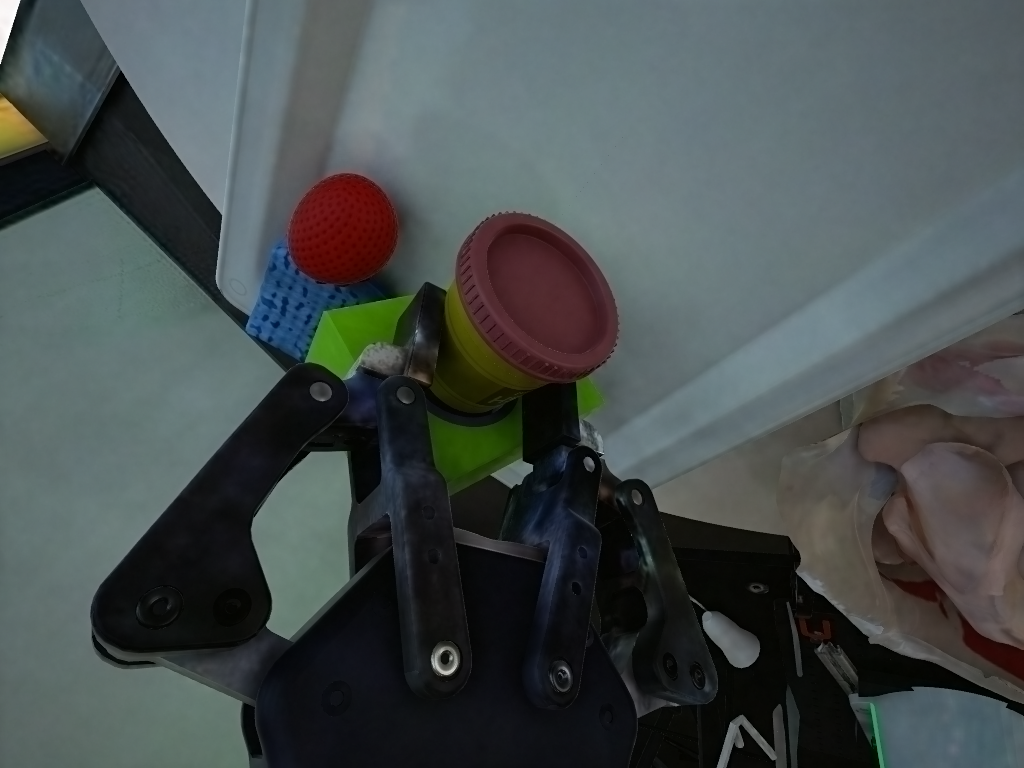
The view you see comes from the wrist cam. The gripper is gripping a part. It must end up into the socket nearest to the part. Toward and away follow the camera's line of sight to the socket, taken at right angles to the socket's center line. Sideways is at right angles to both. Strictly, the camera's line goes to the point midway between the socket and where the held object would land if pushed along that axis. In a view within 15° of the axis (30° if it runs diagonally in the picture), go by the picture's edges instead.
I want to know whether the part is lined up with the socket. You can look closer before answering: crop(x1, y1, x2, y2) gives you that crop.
crop(320, 230, 570, 480)
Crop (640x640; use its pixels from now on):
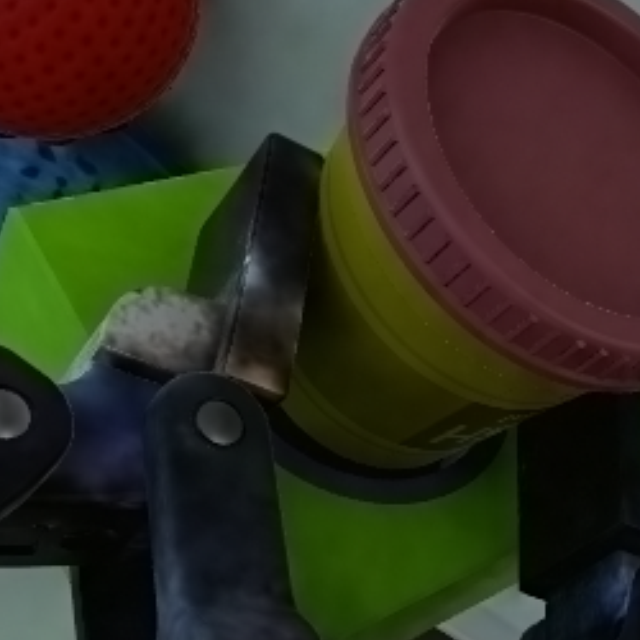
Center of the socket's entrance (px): (359, 342)
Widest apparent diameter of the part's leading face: 268 px
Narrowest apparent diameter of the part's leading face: 206 px
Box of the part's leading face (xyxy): [246, 229, 483, 470]
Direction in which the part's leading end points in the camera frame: [-0.54, 0.40, 0.74]
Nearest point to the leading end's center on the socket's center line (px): (368, 331)
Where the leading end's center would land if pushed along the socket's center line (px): (362, 357)

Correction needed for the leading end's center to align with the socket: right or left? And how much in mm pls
Left, 1.6 mm

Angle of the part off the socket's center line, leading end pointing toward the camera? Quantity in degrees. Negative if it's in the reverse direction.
-3

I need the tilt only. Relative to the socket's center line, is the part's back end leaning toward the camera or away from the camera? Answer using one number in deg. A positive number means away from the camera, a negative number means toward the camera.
-3

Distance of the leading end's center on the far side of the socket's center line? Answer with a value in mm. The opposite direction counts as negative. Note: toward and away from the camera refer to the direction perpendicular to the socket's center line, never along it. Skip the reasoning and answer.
-1.7

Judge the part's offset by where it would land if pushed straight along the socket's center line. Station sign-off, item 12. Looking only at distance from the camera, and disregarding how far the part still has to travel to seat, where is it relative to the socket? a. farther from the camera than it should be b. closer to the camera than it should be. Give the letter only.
b
